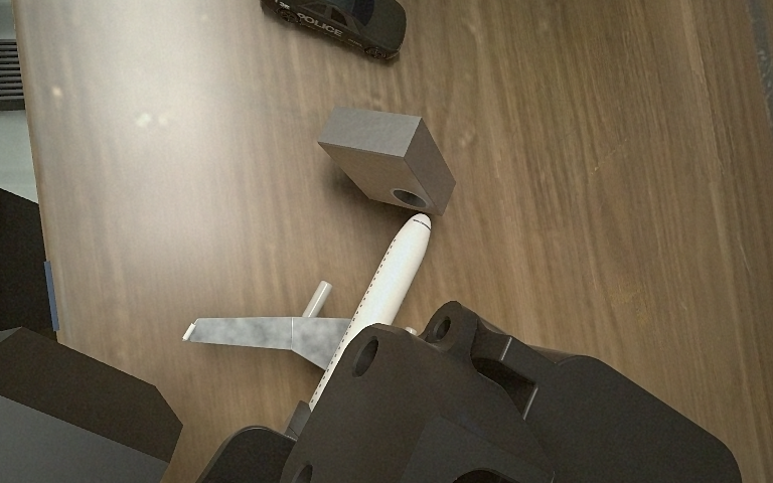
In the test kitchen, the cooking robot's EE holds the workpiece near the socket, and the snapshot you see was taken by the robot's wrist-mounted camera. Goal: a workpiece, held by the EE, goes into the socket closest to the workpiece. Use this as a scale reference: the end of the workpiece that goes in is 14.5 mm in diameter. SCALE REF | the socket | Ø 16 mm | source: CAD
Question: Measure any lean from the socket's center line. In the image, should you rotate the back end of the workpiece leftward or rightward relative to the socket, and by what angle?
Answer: Rightward, 3°
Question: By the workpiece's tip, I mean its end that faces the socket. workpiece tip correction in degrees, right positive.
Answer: -3
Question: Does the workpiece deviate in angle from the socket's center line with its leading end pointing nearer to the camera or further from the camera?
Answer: Further
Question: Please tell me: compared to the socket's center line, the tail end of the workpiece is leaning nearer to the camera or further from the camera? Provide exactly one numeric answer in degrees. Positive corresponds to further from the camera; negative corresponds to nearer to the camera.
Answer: -5
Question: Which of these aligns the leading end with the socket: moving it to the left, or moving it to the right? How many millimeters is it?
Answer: 9.2 mm left
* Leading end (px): (424, 214)
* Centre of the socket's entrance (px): (409, 198)
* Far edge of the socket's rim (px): (407, 204)
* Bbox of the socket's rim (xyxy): [393, 189, 426, 207]
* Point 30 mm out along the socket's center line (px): (383, 259)
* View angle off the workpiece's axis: 68 degrees
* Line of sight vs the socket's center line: 72 degrees
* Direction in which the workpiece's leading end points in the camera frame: [0.43, -0.85, 0.29]
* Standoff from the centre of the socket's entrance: 3.6 mm
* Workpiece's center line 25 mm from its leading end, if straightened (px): (403, 265)
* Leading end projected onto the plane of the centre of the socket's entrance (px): (427, 207)
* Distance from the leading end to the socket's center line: 9.3 mm
